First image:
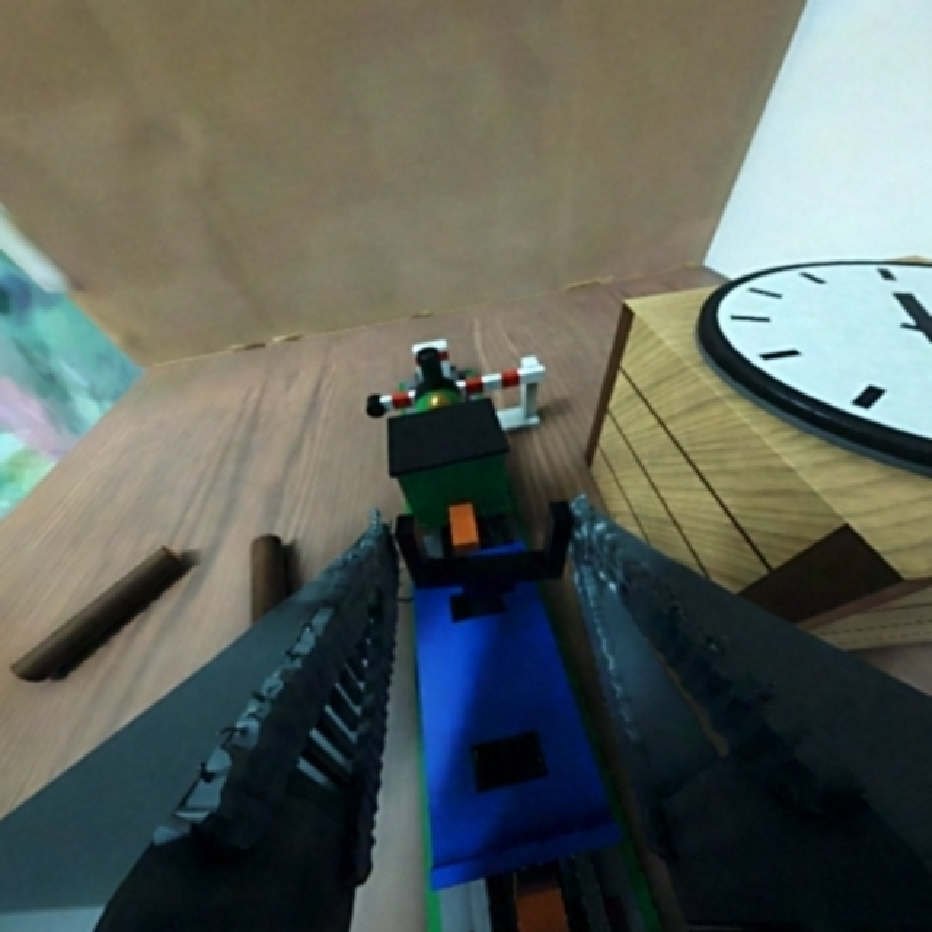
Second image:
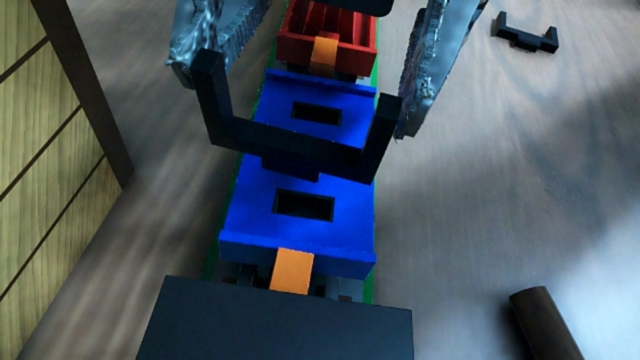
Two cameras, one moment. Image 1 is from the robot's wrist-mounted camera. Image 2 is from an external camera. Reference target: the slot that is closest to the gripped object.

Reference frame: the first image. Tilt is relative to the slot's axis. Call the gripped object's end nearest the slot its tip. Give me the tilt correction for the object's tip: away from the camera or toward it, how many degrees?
Away from the camera, 8°
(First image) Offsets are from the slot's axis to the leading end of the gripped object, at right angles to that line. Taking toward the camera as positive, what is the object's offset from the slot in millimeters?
1.3 mm
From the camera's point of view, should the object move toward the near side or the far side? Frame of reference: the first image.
Toward the far side.
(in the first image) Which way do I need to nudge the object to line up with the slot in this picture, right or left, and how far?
Left, 6.4 mm
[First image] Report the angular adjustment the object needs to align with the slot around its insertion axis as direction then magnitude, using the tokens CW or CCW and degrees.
CCW 8
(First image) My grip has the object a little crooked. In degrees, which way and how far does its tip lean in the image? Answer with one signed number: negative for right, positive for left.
3°
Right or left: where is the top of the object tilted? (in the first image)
right
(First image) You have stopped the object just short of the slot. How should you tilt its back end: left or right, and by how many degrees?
Left, 3°
